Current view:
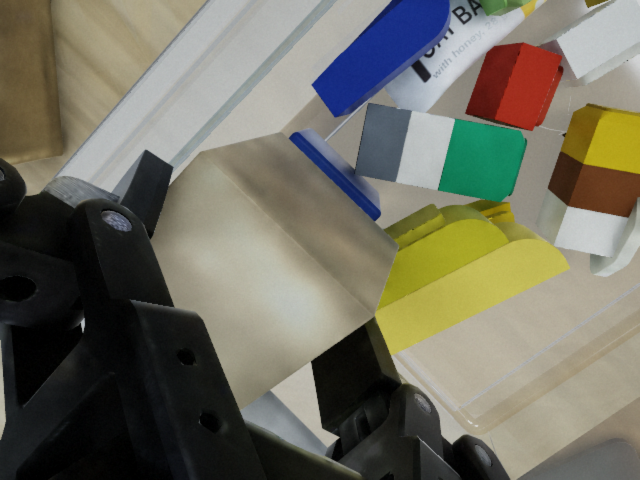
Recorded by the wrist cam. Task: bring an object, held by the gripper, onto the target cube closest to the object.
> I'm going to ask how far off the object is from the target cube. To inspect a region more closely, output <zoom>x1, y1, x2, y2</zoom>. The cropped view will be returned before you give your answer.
<zoom>130, 0, 520, 390</zoom>
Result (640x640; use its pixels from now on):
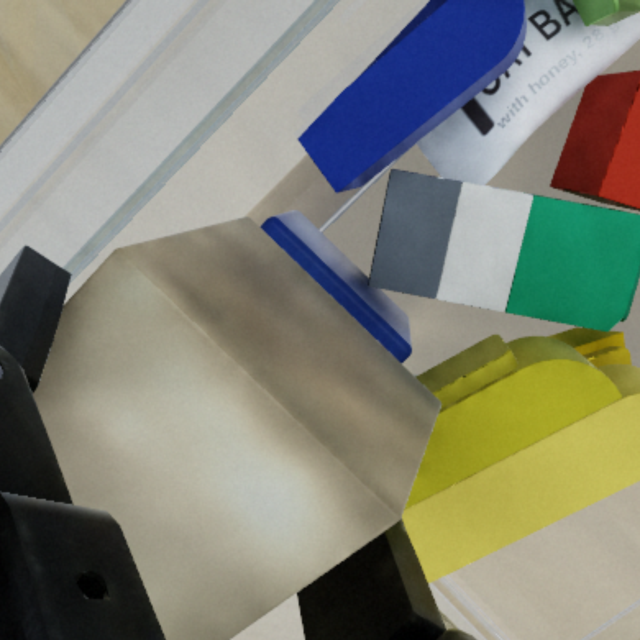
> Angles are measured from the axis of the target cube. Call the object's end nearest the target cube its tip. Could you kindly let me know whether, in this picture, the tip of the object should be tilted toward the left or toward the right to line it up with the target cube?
The tip should be tilted toward the left.
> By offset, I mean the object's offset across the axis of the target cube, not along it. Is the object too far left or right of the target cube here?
right
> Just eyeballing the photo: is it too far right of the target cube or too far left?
It's too far right.
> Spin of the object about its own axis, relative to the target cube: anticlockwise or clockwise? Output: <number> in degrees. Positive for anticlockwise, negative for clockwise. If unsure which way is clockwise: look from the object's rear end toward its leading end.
-4.2
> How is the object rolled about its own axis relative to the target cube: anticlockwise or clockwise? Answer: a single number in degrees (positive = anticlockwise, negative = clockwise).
-4.2
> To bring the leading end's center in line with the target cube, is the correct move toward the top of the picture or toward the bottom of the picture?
Down
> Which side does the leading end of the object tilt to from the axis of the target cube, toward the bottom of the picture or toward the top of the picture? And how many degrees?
Up, 4.4 degrees
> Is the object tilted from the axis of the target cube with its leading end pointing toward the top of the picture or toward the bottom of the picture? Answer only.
Up
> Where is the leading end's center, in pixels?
(249, 394)
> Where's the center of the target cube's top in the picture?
(277, 353)
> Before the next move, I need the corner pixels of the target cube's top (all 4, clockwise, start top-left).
(271, 214), (415, 352), (283, 481), (145, 355)
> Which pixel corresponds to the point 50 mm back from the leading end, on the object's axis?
(138, 505)
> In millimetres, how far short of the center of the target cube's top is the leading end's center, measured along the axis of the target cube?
Hard to tell when looking along the axis: roughly 41 to 63 mm. A look from the side would settle it.
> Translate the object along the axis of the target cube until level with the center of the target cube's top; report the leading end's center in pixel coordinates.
(282, 346)
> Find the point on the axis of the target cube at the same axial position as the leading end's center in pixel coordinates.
(243, 404)
